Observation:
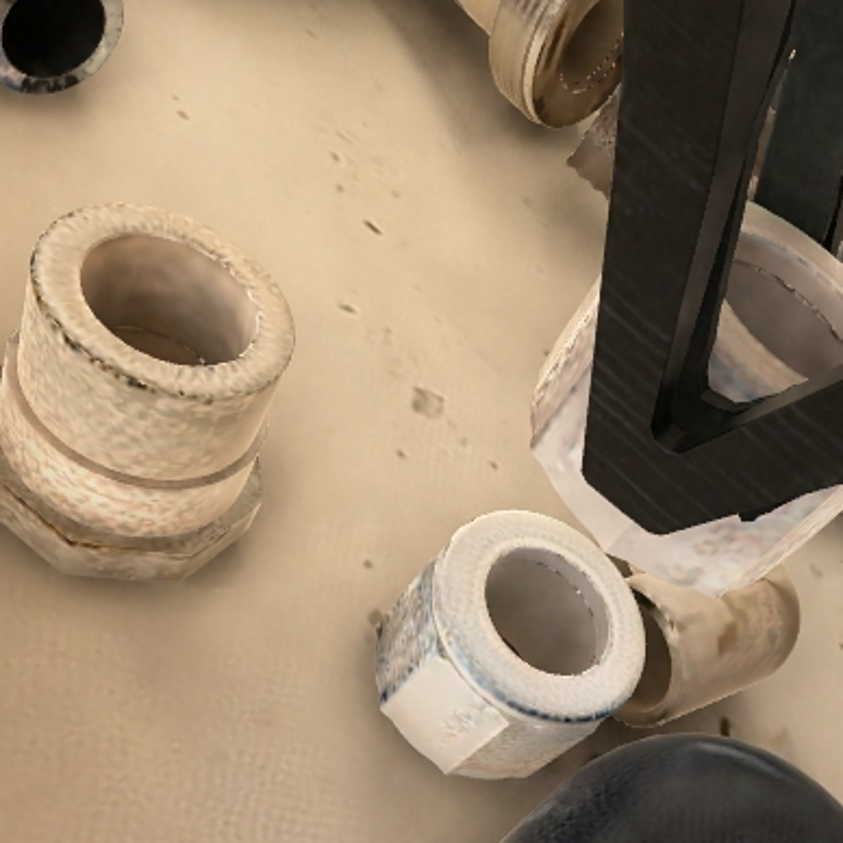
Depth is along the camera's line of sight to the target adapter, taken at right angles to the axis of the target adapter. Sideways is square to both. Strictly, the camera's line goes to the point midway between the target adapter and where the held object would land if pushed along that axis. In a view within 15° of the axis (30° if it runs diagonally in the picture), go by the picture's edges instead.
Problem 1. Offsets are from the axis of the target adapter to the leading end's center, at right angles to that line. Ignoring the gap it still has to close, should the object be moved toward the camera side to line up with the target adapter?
No
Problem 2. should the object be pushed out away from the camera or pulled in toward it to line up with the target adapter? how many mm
pushed out away from the camera, 2.2 mm
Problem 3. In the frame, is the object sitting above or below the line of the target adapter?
Above
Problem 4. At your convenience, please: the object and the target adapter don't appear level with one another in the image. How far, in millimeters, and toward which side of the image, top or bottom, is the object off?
Toward the top, 3.8 mm
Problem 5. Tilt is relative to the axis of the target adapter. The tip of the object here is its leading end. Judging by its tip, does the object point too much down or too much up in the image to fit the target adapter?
down
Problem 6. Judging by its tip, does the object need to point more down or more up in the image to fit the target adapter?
up
